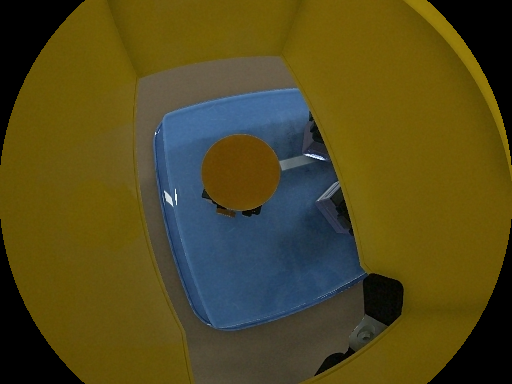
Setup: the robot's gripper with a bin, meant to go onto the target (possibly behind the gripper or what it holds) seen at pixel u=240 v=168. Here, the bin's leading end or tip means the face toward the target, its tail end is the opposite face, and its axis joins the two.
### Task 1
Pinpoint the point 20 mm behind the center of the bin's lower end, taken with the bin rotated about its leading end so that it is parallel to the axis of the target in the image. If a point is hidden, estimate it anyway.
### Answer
(234,121)
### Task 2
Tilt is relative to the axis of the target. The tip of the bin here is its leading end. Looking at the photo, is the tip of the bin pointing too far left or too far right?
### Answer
It's pointing too far left.
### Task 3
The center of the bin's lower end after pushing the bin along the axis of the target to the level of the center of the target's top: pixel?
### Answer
(235,157)
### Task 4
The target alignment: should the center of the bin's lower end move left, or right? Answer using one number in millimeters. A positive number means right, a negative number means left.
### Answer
3
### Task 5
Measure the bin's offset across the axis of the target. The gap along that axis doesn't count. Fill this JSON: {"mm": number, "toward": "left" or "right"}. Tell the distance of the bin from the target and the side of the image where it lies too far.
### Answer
{"mm": 3, "toward": "left"}
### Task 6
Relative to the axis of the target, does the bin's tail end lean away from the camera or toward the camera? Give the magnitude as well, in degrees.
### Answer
away, 1 degree
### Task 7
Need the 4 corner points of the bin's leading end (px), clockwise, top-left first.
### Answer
(124,73), (288,48), (374,257), (163,335)
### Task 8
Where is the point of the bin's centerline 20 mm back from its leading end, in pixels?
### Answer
(239,121)
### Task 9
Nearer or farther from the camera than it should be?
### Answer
farther
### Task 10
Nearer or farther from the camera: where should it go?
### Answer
nearer
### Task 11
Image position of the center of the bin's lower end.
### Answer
(235,147)
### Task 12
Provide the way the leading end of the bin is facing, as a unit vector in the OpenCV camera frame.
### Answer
[-0.17, 0.18, 0.97]
